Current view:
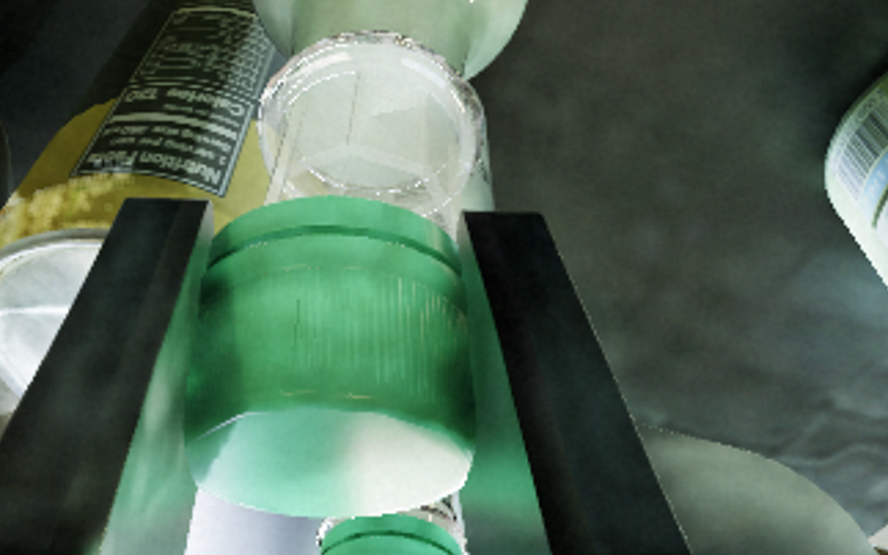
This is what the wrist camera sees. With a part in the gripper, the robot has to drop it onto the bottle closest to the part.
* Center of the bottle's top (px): [358, 228]
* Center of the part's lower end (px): [334, 277]
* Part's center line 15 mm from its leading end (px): [329, 430]
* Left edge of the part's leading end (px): [201, 269]
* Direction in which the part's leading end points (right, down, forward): [0.00, -0.73, 0.68]
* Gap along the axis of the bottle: 6.9 mm
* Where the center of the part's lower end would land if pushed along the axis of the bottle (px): [341, 230]
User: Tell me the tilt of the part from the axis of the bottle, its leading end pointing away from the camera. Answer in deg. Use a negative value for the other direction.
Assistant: -13
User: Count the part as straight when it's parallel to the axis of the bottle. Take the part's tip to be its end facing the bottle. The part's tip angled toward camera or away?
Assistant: toward
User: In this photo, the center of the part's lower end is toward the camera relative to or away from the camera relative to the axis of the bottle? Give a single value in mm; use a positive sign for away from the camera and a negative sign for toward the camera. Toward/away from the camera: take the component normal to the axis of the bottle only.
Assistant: 0.6
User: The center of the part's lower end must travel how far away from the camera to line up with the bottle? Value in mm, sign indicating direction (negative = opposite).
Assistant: -0.6
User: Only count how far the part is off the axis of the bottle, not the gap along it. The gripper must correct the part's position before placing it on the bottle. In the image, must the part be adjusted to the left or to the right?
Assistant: To the right
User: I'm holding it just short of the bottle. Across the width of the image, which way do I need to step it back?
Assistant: To the right.
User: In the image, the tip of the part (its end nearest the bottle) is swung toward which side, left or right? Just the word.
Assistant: left
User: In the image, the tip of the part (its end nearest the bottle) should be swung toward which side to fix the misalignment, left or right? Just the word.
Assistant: right
